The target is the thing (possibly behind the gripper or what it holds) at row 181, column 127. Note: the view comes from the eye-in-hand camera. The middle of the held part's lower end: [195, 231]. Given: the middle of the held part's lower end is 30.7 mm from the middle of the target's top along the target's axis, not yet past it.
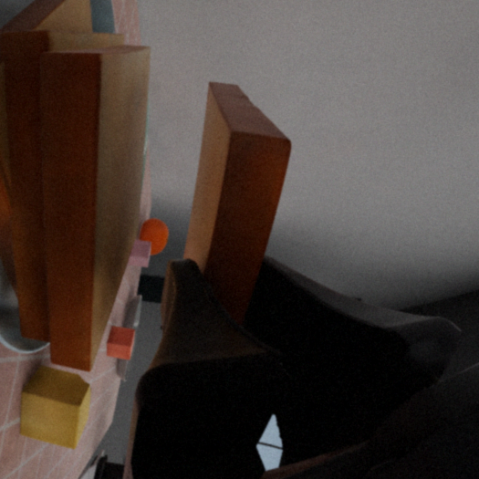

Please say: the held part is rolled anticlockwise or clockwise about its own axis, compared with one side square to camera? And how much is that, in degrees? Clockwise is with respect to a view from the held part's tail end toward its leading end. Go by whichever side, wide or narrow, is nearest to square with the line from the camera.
28° anticlockwise
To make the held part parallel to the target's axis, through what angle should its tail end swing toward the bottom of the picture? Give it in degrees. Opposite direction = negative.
-1
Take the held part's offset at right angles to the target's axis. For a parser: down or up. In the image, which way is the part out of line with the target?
down
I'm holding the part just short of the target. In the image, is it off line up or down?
down
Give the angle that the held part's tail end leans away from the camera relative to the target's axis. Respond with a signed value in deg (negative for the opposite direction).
1
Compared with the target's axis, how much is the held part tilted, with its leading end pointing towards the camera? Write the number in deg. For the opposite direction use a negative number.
1
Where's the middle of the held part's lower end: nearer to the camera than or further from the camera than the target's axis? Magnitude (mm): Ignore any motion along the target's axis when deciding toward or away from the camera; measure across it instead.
Can't tell exactly from this view: somewhere between 7.0 mm nearer and 6.0 mm further. A closer look or another angle would help.
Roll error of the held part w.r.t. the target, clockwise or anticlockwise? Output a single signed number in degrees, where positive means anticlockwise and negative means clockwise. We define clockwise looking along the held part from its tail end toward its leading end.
-1
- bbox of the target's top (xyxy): [91, 43, 150, 374]
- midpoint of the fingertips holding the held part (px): [211, 275]
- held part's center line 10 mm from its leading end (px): [219, 235]
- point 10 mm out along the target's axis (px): [151, 184]
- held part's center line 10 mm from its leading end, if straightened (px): [219, 234]
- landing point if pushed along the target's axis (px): [123, 222]
